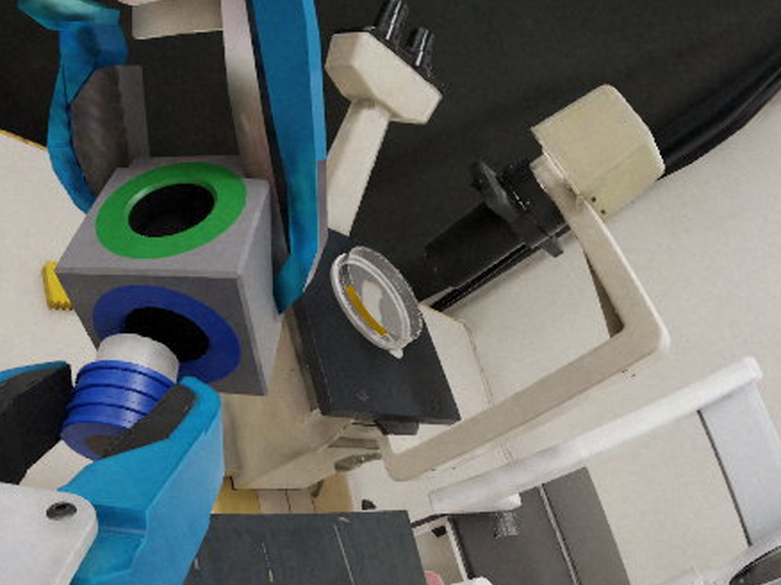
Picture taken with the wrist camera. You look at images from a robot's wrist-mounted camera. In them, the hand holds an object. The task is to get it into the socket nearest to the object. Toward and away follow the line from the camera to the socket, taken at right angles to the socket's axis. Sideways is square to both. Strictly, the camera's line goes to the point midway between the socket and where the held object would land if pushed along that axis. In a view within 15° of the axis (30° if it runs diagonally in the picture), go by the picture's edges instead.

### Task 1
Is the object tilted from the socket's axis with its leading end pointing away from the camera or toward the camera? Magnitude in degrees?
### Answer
toward, 1°
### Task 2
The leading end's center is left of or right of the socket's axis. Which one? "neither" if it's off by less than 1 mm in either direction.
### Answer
left
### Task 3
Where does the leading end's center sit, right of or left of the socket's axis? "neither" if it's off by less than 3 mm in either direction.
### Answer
left
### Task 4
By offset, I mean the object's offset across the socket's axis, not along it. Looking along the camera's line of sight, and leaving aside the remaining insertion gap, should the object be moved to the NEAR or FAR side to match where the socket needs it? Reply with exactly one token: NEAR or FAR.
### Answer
NEAR
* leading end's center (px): [139, 356]
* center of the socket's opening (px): [164, 339]
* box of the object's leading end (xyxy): [99, 331, 179, 378]
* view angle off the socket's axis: 56°
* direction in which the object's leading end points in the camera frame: [0.02, -0.80, 0.60]
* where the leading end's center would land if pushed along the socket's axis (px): [141, 349]
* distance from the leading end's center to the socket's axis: 14.0 mm
